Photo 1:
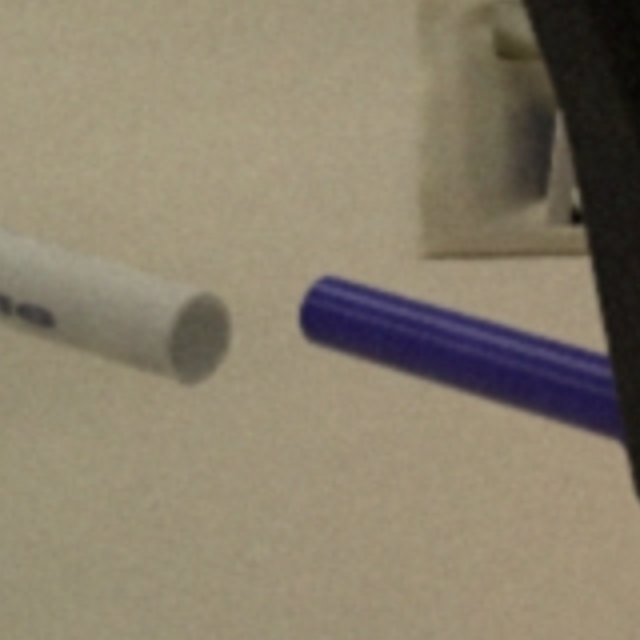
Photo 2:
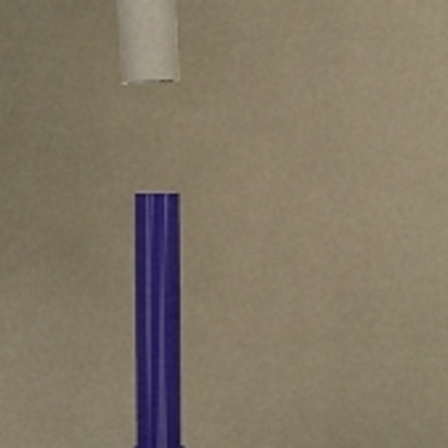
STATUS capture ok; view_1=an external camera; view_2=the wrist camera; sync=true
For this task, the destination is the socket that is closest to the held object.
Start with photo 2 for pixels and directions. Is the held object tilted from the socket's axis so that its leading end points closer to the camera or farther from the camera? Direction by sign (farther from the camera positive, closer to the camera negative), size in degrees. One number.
+1
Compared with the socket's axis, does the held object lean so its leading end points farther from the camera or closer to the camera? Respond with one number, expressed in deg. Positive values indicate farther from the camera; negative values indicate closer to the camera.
+1
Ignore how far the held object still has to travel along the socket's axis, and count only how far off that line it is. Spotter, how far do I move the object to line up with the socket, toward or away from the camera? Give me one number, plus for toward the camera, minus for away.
-6.2 mm
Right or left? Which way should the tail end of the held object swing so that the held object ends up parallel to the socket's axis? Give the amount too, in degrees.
2° right
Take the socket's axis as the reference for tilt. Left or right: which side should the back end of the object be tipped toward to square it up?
Right
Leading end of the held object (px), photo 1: x=325, y=311
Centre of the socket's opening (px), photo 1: x=197, y=339
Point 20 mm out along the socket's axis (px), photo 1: x=369, y=394
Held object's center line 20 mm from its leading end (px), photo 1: x=498, y=363
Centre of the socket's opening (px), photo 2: x=150, y=82
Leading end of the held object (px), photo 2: x=156, y=192
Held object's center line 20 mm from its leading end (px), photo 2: x=158, y=339
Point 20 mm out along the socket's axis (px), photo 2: x=157, y=223
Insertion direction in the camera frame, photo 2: [-0.05, -0.99, -0.11]
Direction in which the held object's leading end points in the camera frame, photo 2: [-0.01, -1.00, -0.09]
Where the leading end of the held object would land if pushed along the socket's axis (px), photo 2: x=151, y=78
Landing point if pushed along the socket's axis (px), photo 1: x=196, y=271
